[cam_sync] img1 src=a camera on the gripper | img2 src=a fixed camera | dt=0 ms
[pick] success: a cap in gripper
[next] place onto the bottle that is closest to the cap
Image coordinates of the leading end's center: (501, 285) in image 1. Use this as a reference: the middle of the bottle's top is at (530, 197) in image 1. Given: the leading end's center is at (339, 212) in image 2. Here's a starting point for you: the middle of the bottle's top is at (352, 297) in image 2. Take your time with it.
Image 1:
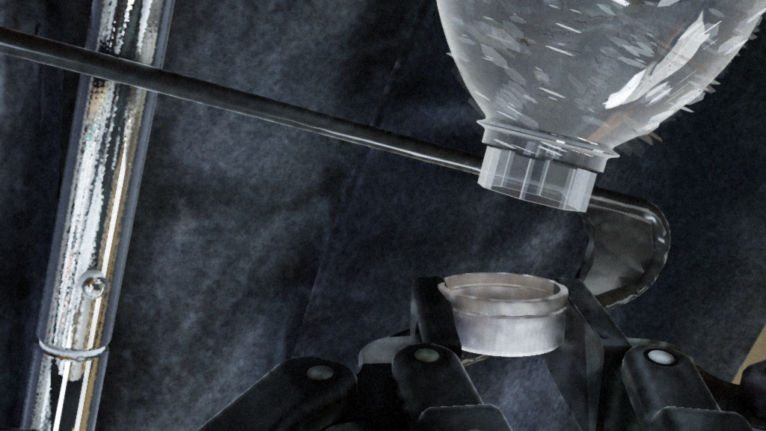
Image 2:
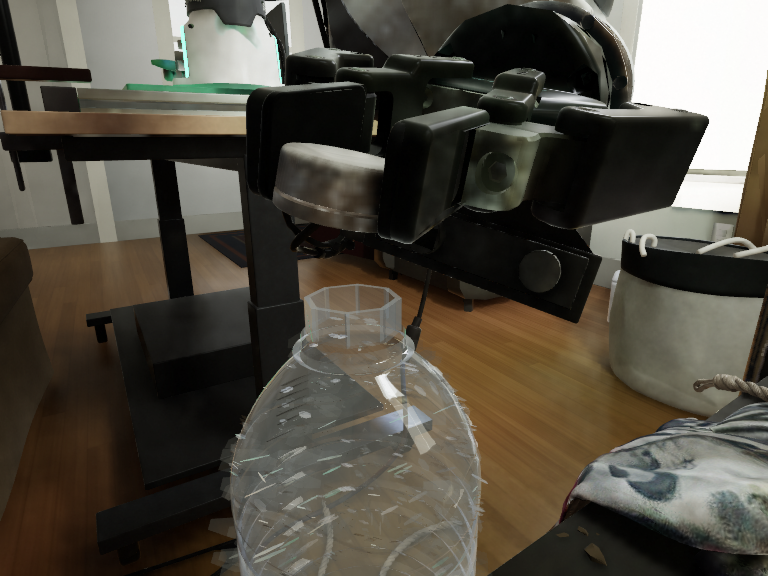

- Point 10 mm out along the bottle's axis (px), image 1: (517, 242)
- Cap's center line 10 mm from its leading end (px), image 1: (500, 329)
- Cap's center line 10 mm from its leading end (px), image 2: (348, 165)
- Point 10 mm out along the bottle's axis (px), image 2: (351, 256)
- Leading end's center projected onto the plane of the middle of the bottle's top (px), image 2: (343, 304)
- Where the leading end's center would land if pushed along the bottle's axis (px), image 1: (527, 194)
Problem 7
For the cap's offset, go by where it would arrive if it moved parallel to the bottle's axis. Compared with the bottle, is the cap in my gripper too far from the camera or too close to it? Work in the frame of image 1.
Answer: It's too far from the camera.
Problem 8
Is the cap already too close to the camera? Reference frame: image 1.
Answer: No
